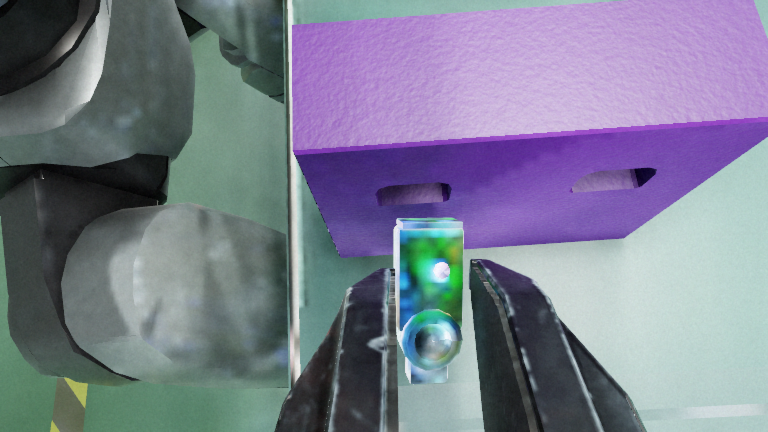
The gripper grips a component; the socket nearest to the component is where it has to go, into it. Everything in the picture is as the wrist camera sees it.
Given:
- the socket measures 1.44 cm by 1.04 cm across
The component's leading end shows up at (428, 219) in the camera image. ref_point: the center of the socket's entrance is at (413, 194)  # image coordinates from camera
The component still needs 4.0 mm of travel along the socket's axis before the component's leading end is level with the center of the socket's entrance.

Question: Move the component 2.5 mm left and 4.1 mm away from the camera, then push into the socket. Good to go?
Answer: No. That move goes the wrong way. Tilt the component's back end 5° right and 24° toward the camera, pivoting on its leading end. Roll it 8° counterclockwise, as seen from its back end. Shift the component 2.5 mm left and 4.1 mm toward the camera. Then slide it straight in.
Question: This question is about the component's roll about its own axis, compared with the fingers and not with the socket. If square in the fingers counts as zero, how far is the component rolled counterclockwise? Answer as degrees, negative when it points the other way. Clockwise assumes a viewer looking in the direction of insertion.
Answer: -8
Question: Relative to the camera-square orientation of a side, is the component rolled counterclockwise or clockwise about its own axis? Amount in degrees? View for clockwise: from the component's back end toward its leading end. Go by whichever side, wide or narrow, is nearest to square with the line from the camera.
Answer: Clockwise, 12°
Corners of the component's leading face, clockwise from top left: (394, 218), (454, 217), (465, 221), (400, 222)
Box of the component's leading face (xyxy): [394, 217, 465, 222]
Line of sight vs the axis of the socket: 69°
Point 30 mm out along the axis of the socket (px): (427, 356)
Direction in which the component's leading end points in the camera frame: [0.00, -1.00, -0.10]
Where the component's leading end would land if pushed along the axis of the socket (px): (426, 200)
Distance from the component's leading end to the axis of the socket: 4.8 mm
